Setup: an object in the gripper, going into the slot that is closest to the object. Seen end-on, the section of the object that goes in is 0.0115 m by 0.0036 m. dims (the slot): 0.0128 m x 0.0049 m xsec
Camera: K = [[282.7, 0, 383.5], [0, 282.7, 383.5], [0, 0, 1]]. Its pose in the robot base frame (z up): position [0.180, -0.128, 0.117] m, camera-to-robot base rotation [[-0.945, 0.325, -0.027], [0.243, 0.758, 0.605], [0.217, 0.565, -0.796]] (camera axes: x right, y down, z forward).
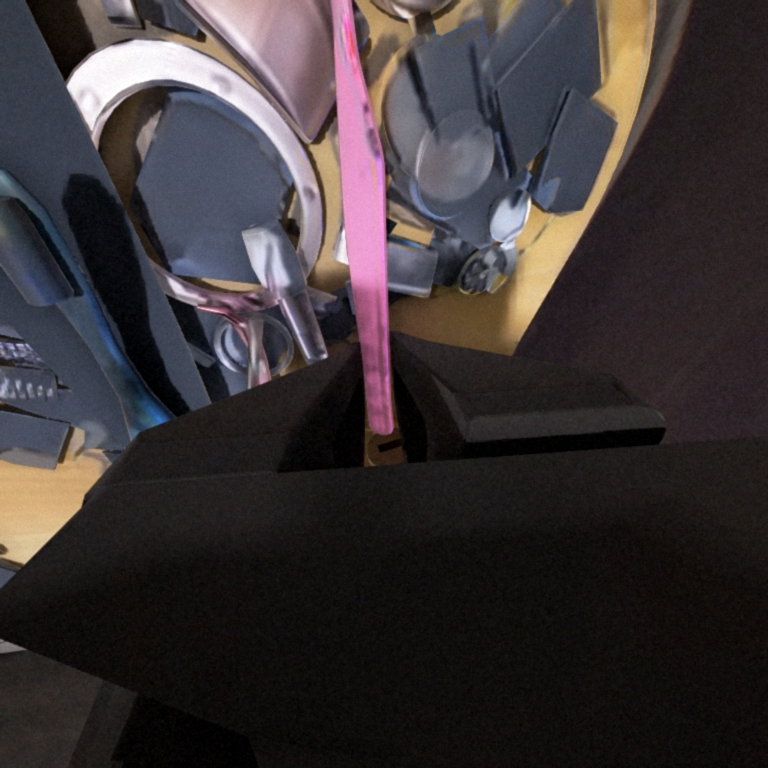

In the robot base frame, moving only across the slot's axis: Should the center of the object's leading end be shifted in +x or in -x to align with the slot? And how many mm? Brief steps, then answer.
Move right ≈ 1.8 mm, along [-1.00, 0.00, -0.05]
Move away from the camera ≈ -0.3 mm, along [0.05, 0.00, -1.00]
x: 1.8 × -1.0 + -0.3 × 0.05 = -1.8 mm
Final answer: 1.8 mm -x
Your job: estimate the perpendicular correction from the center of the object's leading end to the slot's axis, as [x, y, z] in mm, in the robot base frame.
[-1.8, 0.0, 0.2]
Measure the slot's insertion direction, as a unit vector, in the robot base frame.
[0.00, 1.00, 0.00]
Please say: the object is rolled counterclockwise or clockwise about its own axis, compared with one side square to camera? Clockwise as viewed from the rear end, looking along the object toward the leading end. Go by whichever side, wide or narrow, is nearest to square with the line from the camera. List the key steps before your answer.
Across its leading end, its midline runs from (373, 430) to (388, 435)
Square to the camera, that would run from (372, 433) to (389, 432)
So it's rolled about 26° clockwise
Final answer: Clockwise
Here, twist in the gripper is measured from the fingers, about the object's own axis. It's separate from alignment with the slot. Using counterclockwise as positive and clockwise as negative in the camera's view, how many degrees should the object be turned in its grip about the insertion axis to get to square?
+25°
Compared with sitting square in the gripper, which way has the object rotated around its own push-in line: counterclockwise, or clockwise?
It has rotated clockwise, by 25 degrees.
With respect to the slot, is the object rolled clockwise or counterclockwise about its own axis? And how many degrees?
34° clockwise
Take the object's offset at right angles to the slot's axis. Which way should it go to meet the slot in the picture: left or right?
Right
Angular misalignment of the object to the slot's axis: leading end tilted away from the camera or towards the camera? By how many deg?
4° away
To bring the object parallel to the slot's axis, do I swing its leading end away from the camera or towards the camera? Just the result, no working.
Towards
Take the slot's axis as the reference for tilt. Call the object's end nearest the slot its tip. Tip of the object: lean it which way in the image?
Right
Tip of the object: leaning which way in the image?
Left
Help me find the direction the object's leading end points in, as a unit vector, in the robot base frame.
[0.19, 0.98, -0.06]
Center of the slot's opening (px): (389, 445)
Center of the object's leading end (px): (381, 433)
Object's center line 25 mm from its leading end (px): (377, 391)
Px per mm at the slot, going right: 2.1
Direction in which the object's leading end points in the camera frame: [0.04, 0.77, 0.63]
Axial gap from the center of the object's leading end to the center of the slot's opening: 9.8 mm
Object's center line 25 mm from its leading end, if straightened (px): (365, 392)
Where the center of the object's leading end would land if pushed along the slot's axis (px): (386, 446)
